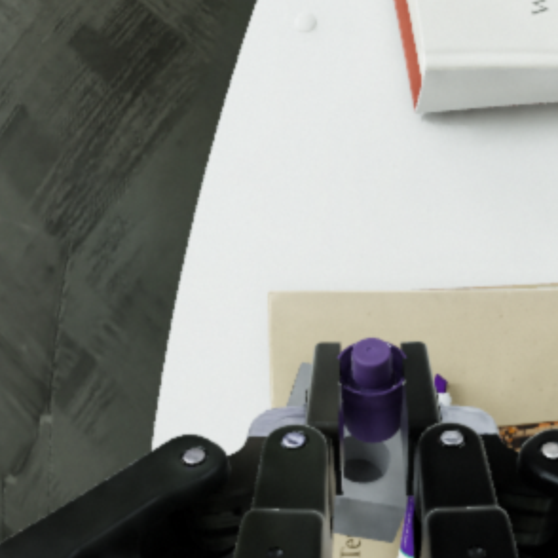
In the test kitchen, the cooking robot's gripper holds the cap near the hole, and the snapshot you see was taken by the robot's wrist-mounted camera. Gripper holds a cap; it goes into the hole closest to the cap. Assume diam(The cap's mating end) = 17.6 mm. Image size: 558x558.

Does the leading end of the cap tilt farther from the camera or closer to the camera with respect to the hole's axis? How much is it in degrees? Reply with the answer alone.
farther, 1°
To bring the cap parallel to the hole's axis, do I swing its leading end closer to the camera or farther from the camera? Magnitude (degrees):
closer, 1°
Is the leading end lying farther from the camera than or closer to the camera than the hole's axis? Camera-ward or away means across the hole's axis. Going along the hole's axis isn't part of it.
closer
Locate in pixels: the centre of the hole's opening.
(361, 457)
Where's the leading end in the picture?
(373, 419)
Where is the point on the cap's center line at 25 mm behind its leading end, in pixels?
(372, 361)
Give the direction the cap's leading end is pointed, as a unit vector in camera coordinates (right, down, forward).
[0.04, 0.81, 0.58]
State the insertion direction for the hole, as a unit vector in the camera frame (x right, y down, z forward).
[-0.07, 0.82, 0.57]
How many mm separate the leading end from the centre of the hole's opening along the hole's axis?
30.8 mm
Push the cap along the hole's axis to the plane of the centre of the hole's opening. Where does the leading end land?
(363, 472)
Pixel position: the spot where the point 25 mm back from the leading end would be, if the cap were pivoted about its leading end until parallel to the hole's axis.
(383, 360)
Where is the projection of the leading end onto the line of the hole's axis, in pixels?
(370, 403)
